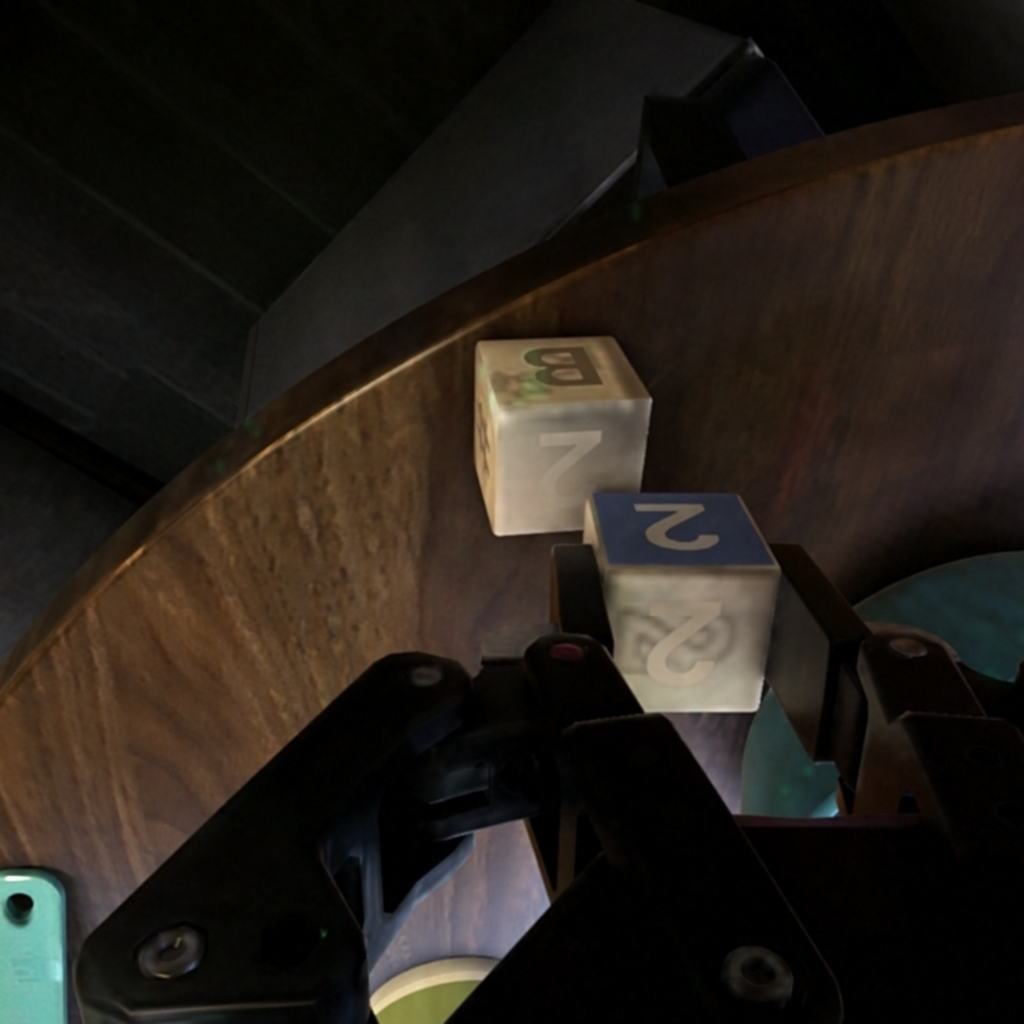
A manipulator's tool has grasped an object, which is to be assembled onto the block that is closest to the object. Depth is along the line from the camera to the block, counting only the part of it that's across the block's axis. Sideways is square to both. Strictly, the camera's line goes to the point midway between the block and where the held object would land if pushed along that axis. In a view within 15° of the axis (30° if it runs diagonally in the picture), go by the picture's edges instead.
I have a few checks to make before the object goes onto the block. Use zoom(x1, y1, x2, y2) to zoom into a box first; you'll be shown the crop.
zoom(300, 270, 850, 820)
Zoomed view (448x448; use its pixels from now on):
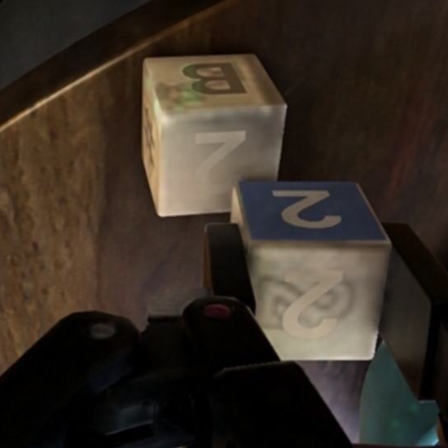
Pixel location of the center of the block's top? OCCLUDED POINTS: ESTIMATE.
(220, 163)
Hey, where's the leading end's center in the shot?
(290, 235)
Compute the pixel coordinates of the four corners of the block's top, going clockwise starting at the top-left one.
(160, 110), (288, 104), (274, 210), (157, 218)
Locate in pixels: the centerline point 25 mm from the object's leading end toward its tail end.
(309, 293)
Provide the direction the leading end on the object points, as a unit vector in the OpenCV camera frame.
[-0.03, -0.44, 0.90]
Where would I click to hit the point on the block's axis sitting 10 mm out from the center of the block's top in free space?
(230, 186)
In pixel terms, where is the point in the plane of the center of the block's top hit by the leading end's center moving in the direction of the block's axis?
(280, 214)
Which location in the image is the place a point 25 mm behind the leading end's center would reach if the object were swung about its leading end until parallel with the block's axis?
(324, 304)
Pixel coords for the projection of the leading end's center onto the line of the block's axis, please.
(229, 183)
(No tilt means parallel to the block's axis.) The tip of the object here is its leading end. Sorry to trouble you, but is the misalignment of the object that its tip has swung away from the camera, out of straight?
Yes
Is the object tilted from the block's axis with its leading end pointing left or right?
Right
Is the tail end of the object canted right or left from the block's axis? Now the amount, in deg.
Left, 4°
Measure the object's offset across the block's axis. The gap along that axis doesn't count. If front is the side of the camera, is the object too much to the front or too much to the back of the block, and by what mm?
Too much to the back, 22 mm.
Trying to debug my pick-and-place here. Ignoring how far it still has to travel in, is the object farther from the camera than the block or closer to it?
Farther
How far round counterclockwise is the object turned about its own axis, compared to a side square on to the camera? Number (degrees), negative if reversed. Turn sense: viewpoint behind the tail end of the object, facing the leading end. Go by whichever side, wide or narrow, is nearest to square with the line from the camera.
-21
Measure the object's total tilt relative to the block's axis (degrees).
11°
